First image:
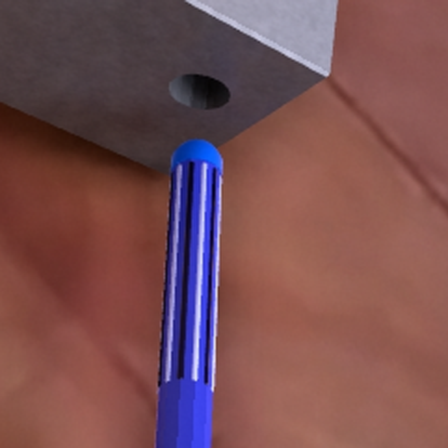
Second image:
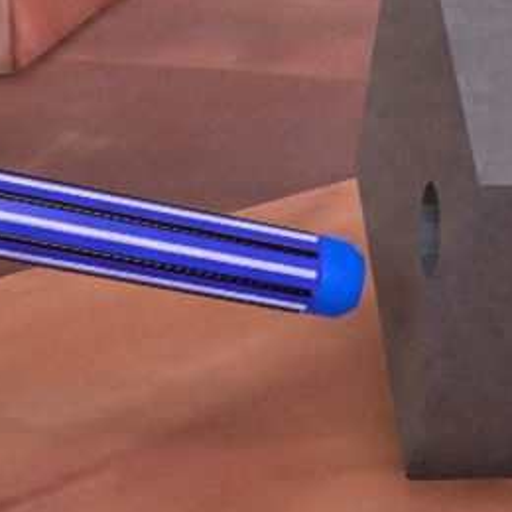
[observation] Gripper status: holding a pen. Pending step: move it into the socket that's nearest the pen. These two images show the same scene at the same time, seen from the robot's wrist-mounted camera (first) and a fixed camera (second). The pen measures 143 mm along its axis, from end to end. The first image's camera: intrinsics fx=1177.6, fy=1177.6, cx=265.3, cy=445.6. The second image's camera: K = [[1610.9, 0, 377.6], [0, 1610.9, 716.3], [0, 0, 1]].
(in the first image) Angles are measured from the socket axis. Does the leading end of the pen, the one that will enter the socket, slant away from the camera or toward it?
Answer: away

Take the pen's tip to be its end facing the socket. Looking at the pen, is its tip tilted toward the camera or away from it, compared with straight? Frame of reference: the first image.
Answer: away

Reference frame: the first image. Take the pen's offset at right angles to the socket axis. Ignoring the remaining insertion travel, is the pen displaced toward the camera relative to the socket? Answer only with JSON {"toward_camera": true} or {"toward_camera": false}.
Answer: {"toward_camera": false}

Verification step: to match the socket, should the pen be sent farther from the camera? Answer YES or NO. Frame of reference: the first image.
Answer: NO

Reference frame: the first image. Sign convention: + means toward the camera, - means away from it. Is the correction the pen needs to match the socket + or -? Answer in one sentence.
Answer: The correction is +.

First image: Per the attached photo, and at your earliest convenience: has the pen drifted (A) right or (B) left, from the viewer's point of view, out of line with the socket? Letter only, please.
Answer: A

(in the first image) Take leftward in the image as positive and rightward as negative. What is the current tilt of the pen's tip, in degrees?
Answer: 4°

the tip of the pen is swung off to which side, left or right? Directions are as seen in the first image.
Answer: left
